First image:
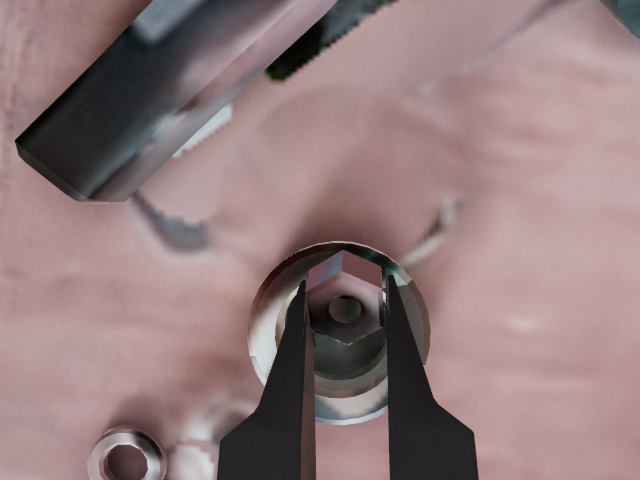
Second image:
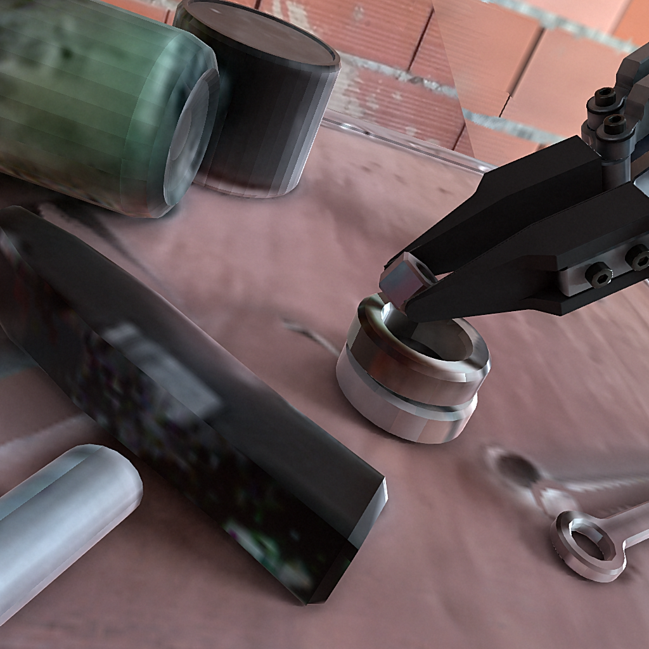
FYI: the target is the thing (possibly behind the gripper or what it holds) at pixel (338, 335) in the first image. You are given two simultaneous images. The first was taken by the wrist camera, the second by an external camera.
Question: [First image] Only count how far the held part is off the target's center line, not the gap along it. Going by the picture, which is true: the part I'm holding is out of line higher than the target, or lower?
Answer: higher

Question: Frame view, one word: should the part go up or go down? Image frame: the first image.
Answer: down

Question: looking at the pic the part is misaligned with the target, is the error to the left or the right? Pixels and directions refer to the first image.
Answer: to the right

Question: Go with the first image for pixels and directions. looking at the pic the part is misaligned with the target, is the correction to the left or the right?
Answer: to the left

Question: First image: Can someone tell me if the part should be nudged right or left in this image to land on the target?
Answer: It should be nudged left.

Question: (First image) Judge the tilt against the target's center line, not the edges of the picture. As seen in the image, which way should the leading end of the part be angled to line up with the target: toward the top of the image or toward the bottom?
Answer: bottom

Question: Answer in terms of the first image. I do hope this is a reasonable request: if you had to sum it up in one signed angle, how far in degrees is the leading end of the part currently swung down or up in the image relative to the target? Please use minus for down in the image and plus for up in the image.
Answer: +23.7°

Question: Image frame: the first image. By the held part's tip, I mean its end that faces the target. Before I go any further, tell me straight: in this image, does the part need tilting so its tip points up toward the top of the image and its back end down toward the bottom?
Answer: No
